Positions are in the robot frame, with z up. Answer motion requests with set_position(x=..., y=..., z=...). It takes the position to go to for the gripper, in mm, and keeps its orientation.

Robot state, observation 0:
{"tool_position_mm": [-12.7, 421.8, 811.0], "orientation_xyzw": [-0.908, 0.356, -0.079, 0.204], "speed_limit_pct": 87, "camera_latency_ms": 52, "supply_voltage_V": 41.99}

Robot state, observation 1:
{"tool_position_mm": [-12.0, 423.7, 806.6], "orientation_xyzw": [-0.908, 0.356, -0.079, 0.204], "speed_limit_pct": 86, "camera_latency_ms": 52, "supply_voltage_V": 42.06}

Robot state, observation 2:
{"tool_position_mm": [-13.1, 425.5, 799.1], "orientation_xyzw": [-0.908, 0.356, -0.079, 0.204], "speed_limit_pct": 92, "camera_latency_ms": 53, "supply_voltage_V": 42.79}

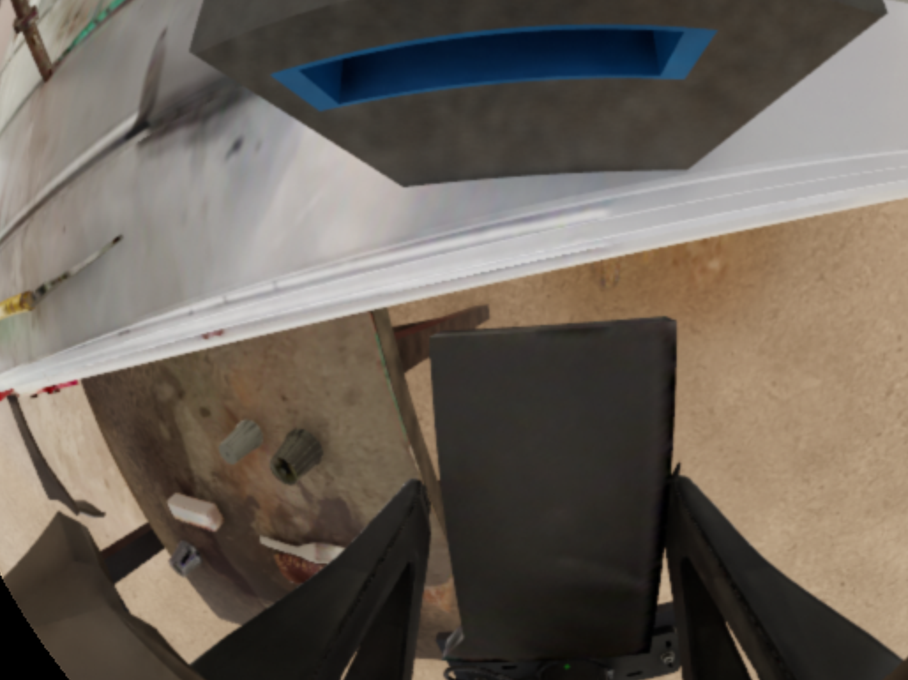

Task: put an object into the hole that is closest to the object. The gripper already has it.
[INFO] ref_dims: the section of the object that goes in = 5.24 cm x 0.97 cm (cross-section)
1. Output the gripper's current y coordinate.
425.5 mm
